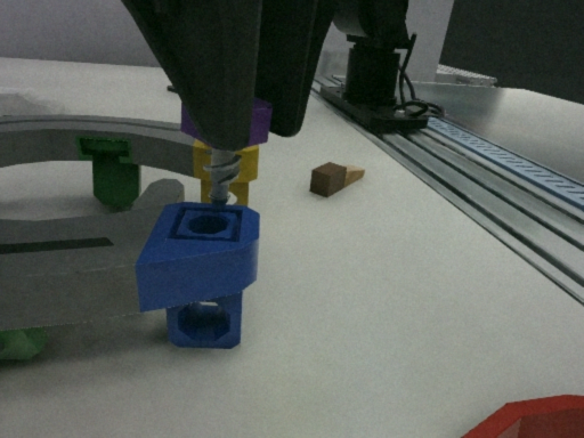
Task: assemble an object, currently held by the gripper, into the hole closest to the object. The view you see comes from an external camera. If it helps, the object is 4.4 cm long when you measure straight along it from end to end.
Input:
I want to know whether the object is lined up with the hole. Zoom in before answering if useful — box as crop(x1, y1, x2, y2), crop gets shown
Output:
crop(120, 120, 260, 260)
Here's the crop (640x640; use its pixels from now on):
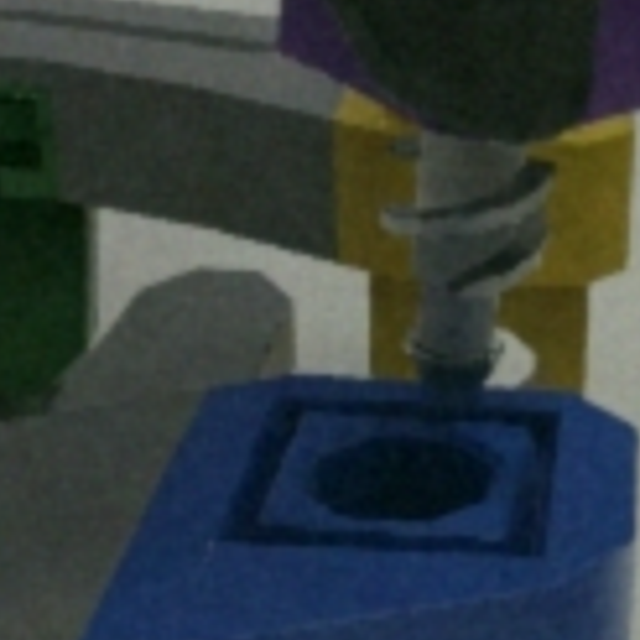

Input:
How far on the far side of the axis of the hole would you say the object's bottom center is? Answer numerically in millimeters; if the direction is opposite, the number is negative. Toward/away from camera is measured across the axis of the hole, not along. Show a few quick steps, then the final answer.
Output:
Bottom at (451, 376), hole at (400, 469)
Gap along the axis ≈ 1.7 mm
Pushed straight in, it lands at (451, 397)
Its miss has a component of 71.7 px away from the camera
Scale that way ≈ 6.64 px/mm
Offset = 71.7 / 6.64 = 10.8 mm
Answer: 10.8

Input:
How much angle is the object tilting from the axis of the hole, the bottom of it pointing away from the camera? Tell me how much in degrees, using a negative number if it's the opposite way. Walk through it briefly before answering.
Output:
If it were straight, the object would be seen about 64° from end-on
It's seen about 61° from end-on
Its rear end leans 64 - 61 = 3° toward the camera, so its bottom points away from the camera
Answer: 3

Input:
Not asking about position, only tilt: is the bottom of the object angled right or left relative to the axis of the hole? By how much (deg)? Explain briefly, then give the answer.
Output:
Bottom at (451, 376)
10 mm back along its center line: (463, 251)
If it were straight, that would be at (452, 247)
The difference has a component of 10.8 px right
At about 14.57 px/mm, that's 10.8 / 14.57 = 0.7 mm
Its rear end leans asin(0.7 / 10) = 4° that way, so its bottom points left
Answer: Left, 4 degrees

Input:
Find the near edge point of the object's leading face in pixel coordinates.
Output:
(451, 398)

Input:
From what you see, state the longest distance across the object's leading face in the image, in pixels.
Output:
88 px

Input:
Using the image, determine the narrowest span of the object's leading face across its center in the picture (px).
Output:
42 px

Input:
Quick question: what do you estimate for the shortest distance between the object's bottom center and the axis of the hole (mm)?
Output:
11.3 mm
